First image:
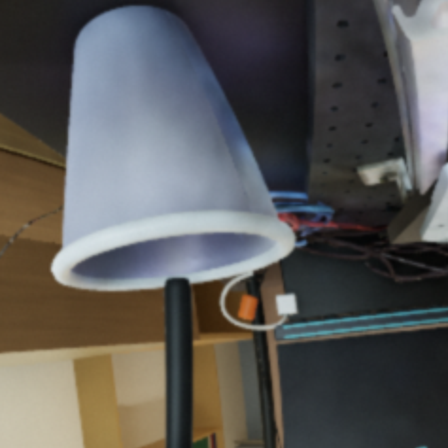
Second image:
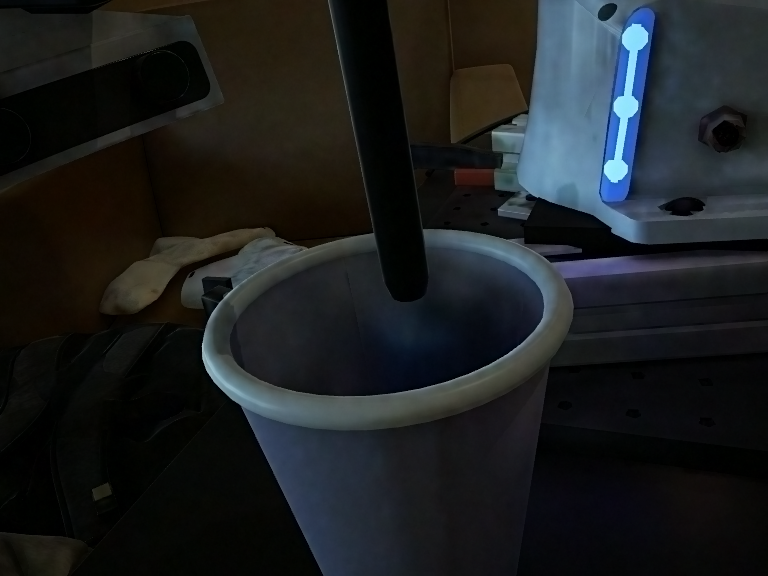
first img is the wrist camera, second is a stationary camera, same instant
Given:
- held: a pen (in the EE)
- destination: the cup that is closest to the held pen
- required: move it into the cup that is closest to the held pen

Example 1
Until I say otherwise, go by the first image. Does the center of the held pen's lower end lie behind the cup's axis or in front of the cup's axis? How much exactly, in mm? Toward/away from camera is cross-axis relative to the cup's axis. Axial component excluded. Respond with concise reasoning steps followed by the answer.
The first image: leading end at (177, 279), cup at (175, 266)
The second image: leading end at (408, 291), cup at (383, 297)
Let g be the gap along the axis, d the offset away from the first image's camera, and s the offset to the right in the first image
s ≈ -0.1 mm
In the first image it looks 4.8 mm out along the axis: 0.98 g + 0.21 d = 4.8
In the second image it looks 6.2 mm across the axis (right is positive): 0.79 d + 0.62 s = 6.2
Solving: g = 3.2 mm, d = 7.9 mm
=> 7.9 mm behind
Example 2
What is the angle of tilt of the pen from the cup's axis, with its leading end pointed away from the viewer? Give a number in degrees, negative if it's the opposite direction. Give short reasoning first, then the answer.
If it were straight, the pen would be seen about 80° from end-on
It's seen about 82° from end-on
Its tail end leans 82 - 80 = 2° away from the viewer, so its leading end points toward the viewer
=> -2
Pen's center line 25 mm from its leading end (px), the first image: (178, 344)
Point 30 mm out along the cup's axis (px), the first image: (186, 348)
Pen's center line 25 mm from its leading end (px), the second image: (392, 195)
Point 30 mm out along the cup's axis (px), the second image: (365, 179)
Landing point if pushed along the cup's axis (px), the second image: (410, 303)
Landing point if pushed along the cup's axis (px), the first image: (175, 271)
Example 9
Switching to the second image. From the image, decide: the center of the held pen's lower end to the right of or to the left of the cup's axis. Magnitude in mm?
6.3 mm right
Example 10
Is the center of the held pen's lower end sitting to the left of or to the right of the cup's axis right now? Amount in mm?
6.3 mm right
